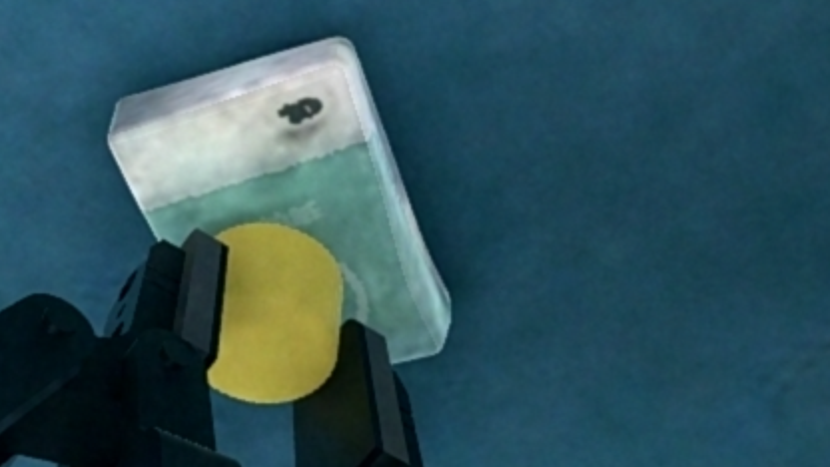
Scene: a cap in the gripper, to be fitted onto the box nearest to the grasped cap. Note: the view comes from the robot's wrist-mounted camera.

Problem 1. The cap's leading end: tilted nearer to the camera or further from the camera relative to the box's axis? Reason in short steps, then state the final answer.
If it were straight, the cap would be seen about 37° from end-on
It's seen about 43° from end-on
Its rear end leans 43 - 37 = 6° further from the camera, so its leading end points nearer to the camera
Answer: nearer
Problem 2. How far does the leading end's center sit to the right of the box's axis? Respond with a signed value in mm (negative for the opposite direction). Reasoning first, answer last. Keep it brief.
Leading end at [268, 279], box at [282, 249]
Gap along the axis ≈ 6.2 mm
Pushed straight on, it lands at [270, 261]
Its miss has a component of 11.2 px to the left
Scale that way ≈ 4.85 px/mm
Offset = 11.2 / 4.85 = 2.3 mm
Answer: -2.3
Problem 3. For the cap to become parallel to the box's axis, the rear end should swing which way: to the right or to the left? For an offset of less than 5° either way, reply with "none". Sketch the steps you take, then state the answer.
Leading end at [268, 279]
10 mm back along its center line: [262, 315]
If it were straight, that would be at [265, 311]
The difference has a component of 1.9 px to the left
At about 5.18 px/mm, that's 1.9 / 5.18 = 0.4 mm
Its rear end leans asin(0.4 / 10) = 2° that way, so its leading end points to the right
Answer: none
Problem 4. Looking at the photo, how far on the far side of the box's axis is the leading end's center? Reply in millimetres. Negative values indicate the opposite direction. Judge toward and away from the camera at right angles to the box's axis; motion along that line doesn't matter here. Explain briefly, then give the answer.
Leading end at [268, 279], box at [282, 249]
Gap along the axis ≈ 6.2 mm
Pushed straight on, it lands at [270, 261]
Its miss has a component of 13.4 px further from the camera
Scale that way ≈ 3.95 px/mm
Offset = 13.4 / 3.95 = 3.4 mm
Answer: 3.4
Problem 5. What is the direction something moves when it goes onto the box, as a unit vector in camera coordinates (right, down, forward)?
[0.13, -0.45, 0.88]
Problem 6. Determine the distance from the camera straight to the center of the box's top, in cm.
20.5 cm
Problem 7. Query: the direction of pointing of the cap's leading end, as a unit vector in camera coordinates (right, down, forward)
[0.17, -0.53, 0.83]
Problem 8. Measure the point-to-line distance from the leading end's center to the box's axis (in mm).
4.1 mm
